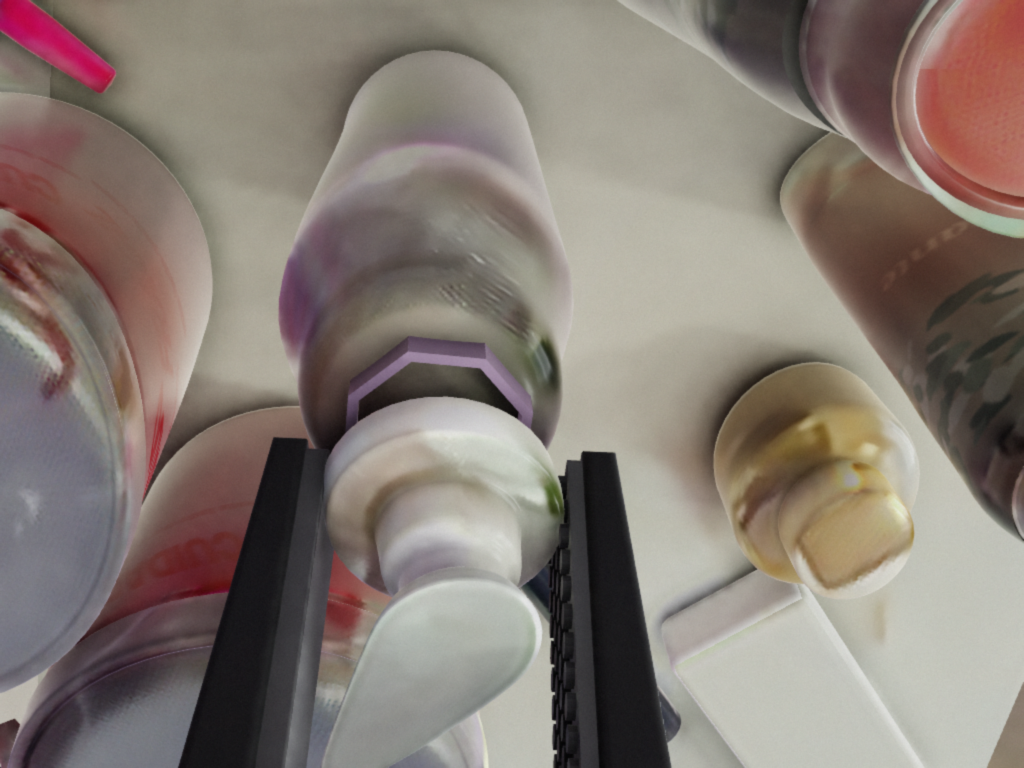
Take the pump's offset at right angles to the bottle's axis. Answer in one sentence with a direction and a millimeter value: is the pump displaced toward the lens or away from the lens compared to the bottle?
It is displaced 5.4 mm away from the lens.
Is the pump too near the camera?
No
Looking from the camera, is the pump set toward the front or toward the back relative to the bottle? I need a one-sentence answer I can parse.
It is set toward the back.
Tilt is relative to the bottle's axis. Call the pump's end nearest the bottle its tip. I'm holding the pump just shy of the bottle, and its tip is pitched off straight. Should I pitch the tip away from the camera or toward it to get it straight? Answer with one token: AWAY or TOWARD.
AWAY
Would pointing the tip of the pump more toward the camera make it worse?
Yes
